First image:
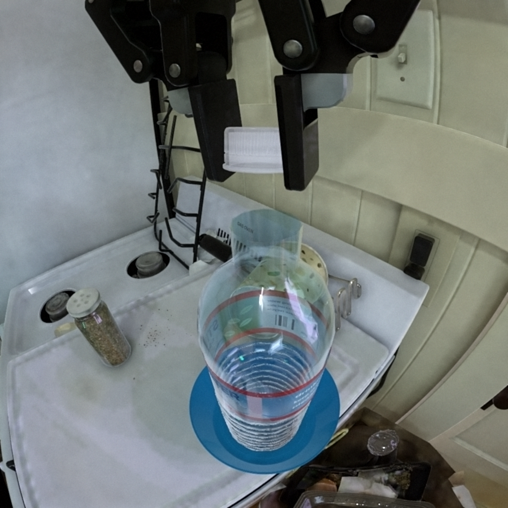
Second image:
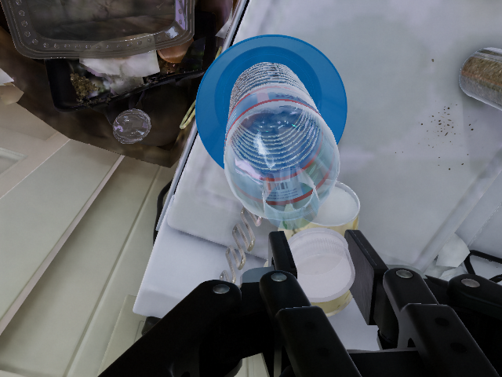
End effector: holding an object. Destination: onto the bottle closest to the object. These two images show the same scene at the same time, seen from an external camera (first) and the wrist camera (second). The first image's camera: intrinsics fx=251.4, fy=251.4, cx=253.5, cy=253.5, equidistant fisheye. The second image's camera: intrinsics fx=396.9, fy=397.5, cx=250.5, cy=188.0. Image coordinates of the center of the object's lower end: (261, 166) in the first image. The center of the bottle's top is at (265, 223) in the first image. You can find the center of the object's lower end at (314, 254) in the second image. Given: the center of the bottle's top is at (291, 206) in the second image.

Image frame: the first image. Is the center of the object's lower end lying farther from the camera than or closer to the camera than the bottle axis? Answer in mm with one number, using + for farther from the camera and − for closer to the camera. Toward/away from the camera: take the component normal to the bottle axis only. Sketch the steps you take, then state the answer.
The first image: leading end at (261, 166), bottle at (265, 223)
The second image: leading end at (314, 254), bottle at (291, 206)
Let g be the gap along the axis, d the offset away from the first image's camera, and s the offset to the right in the first image
s ≈ -1.1 mm
In the first image it looks 21.2 mm out along the axis: 0.89 g + 0.45 d = 21.2
In the second image it looks 21.7 mm out along the axis: 0.49 g + 0.85 d + 0.17 s = 21.7
Solving: g = 15.2 mm, d = 17.0 mm
Answer: 17.0
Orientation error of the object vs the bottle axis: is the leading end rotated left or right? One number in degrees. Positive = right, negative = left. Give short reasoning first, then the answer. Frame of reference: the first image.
Leading end at (261, 166)
10 mm back along its center line: (261, 140)
If it were straight, that would be at (260, 140)
The difference has a component of 1.2 px right
At about 2.77 px/mm, that's 1.2 / 2.77 = 0.4 mm
Its rear end leans asin(0.4 / 10) = 2° that way, so its leading end points left
Answer: -2
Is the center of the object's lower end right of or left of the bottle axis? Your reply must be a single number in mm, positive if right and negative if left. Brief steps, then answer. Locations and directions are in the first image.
Leading end at (261, 166), bottle at (265, 223)
Gap along the axis ≈ 15.1 mm
Pushed straight on, it lands at (262, 203)
Its miss has a component of 3.0 px left
Scale that way ≈ 2.73 px/mm
Offset = 3.0 / 2.73 = 1.1 mm
Answer: -1.1
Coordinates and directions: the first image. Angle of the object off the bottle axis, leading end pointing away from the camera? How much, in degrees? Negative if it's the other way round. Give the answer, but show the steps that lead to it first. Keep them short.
If it were straight, the object would be seen about 76° from end-on
It's seen about 81° from end-on
Its rear end leans 81 - 76 = 5° farther from the camera, so its leading end points closer to the camera
Answer: -5
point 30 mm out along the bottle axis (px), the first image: (263, 132)
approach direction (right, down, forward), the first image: [0.04, 0.83, 0.56]
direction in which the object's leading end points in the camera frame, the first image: [-0.01, 0.87, 0.48]
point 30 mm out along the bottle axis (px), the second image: (301, 245)
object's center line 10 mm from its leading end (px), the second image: (319, 271)
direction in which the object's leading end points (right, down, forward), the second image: [-0.03, -0.53, 0.85]
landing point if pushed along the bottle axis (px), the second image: (309, 234)
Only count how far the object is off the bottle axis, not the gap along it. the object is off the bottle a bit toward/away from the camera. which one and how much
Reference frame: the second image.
away, 16.5 mm
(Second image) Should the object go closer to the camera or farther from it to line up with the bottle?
Closer
